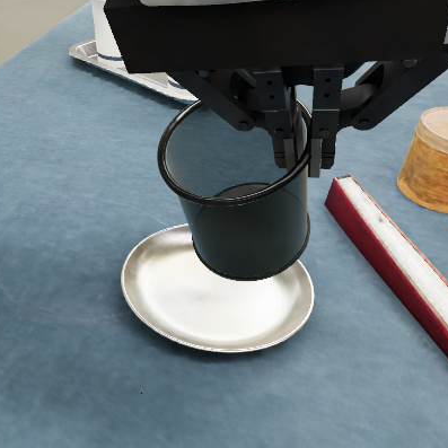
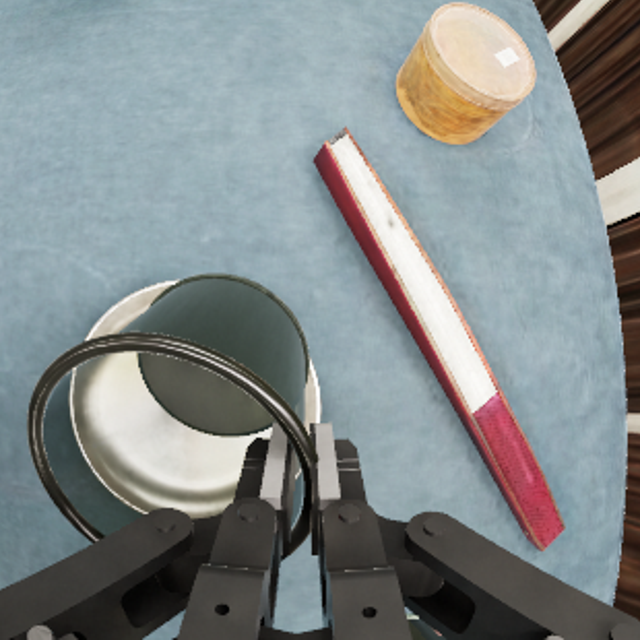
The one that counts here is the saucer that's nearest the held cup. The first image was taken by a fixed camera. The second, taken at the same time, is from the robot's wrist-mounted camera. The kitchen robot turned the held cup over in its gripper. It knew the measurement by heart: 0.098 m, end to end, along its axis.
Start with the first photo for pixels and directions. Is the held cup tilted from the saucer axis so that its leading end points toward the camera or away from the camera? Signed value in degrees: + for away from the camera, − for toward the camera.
22
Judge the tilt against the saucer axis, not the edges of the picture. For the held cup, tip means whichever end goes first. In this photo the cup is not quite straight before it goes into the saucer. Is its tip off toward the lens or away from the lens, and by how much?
Away from the lens, 22°
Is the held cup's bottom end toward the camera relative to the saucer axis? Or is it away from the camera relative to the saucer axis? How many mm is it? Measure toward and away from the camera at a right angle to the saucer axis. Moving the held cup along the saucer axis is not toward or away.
25.7 mm away
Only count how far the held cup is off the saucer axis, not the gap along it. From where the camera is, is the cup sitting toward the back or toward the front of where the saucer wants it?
back
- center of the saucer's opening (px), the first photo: (215, 278)
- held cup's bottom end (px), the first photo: (249, 231)
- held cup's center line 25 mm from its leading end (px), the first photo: (245, 211)
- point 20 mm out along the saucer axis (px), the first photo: (219, 257)
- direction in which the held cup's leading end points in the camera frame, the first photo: [0.30, 0.50, 0.81]
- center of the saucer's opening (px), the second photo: (192, 407)
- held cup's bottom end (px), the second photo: (221, 358)
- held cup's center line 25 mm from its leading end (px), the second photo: (209, 380)
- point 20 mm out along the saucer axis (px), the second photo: (189, 411)
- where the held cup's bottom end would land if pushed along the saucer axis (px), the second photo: (221, 358)
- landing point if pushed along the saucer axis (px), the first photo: (243, 261)
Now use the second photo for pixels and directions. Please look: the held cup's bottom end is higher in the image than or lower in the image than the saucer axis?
higher
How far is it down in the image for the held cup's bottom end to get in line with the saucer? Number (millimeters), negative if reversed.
27.1
